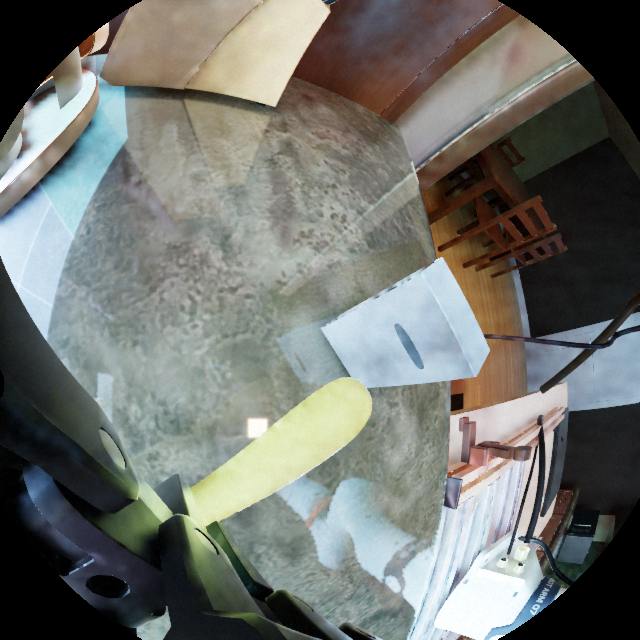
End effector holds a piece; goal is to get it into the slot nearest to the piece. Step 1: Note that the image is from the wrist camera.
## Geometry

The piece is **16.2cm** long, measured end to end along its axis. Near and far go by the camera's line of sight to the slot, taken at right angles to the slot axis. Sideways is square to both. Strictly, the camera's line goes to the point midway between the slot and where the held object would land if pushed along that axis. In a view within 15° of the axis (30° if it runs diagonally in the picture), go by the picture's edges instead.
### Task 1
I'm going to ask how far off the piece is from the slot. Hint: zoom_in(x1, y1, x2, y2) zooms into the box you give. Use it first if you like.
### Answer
zoom_in(190, 230, 450, 490)
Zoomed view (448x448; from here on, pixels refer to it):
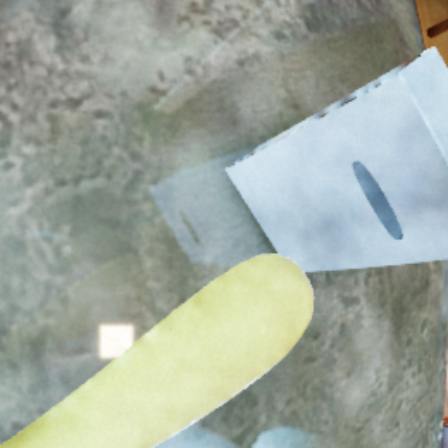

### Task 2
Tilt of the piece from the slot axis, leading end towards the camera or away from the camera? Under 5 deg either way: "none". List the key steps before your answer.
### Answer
If it were straight, the piece would be seen about 62° from end-on
It's seen about 59° from end-on
Its back end leans 62 - 59 = 3° towards the camera, so its leading end points away from the camera
So: none

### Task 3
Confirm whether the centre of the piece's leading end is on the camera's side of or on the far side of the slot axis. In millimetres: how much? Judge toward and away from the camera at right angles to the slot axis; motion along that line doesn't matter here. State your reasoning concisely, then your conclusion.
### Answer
Leading end at (304, 274), slot at (378, 201)
Gap along the axis ≈ 26.0 mm
Pushed straight in, it lands at (369, 210)
Its miss has a component of 12.2 px away from the camera
Scale that way ≈ 2.64 px/mm
Offset = 12.2 / 2.64 = 4.6 mm
So: Far side, 4.6 mm

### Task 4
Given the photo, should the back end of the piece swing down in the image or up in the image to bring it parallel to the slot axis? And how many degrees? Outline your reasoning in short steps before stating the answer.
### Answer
Leading end at (304, 274)
50 mm back along its center line: (117, 425)
If it were straight, that would be at (118, 426)
The difference has a component of 1.5 px up in the image
At about 5.47 px/mm, that's 1.5 / 5.47 = 0.3 mm
Its back end leans asin(0.3 / 50) = 0° that way
So: 0 deg
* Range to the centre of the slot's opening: 10.8 cm
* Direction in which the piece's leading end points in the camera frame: [0.73, -0.44, 0.53]
